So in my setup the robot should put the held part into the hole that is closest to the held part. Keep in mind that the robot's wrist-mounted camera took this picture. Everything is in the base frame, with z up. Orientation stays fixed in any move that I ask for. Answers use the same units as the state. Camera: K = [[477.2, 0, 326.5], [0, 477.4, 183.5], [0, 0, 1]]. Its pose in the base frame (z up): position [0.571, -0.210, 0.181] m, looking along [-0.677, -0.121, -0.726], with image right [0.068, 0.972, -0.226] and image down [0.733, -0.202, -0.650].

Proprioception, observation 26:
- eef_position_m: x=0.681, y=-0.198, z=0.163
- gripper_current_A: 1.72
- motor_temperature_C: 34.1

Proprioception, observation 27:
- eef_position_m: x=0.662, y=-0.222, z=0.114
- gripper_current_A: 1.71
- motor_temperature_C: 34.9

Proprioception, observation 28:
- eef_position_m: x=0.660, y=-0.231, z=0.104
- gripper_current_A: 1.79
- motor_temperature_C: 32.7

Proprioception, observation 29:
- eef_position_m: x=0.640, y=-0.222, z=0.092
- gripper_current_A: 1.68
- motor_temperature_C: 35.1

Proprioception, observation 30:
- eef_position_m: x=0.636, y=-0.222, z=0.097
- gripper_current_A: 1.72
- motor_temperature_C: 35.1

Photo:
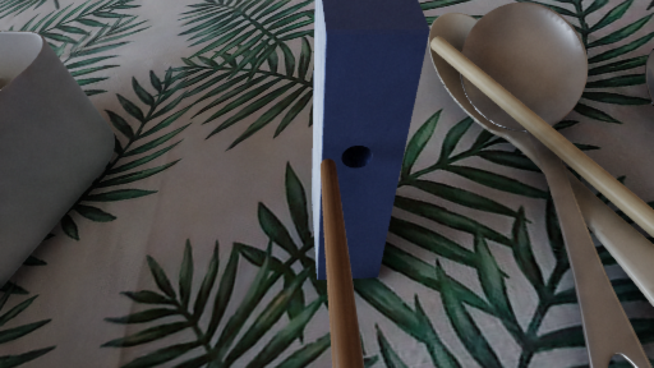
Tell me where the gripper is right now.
x=0.636, y=-0.222, z=0.097

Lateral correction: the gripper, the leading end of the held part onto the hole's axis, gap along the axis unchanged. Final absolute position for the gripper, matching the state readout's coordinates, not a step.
x=0.636, y=-0.215, z=0.093

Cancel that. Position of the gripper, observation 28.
x=0.660, y=-0.231, z=0.104
